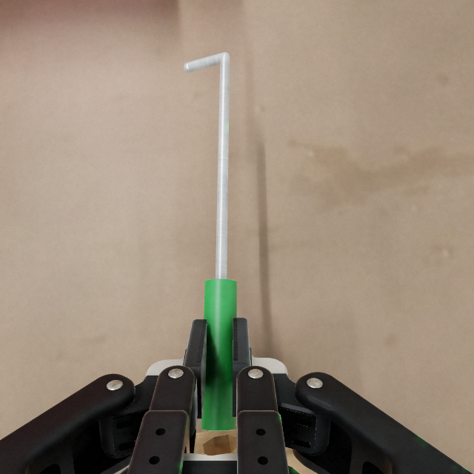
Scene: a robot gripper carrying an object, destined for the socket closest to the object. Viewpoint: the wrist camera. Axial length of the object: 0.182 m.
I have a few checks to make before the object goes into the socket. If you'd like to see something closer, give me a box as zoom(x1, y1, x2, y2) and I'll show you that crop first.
zoom(140, 264, 350, 474)
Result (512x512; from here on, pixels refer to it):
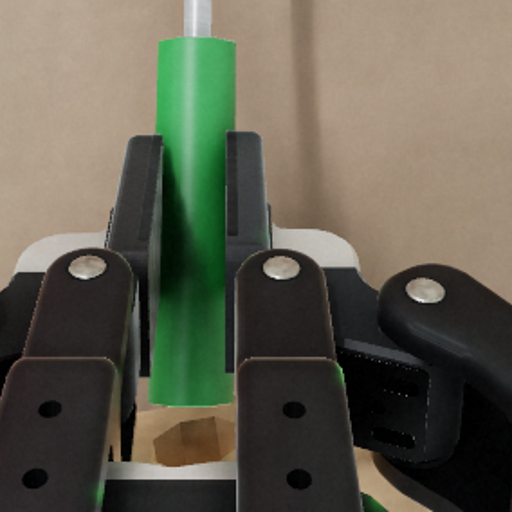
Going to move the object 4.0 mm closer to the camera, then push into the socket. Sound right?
No. That move goes the wrong way. Swing the object's tail end 11° left and 18° closer to the camera, pivoting on its leading end. Move the object 4.0 mm farther from the camera. Then slide it straight in.
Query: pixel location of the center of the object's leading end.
(190, 401)
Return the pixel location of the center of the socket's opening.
(196, 442)
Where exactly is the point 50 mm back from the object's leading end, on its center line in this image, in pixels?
(196, 98)
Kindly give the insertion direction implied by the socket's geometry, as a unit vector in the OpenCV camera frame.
[0.16, 0.99, 0.03]
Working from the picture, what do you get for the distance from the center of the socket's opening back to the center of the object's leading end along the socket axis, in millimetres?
9.0 mm
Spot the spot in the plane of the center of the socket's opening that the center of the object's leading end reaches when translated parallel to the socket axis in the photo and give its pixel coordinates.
(199, 454)
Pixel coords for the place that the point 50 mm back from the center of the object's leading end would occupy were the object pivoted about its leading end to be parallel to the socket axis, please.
(142, 105)
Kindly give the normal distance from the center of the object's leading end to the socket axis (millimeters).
4.0 mm
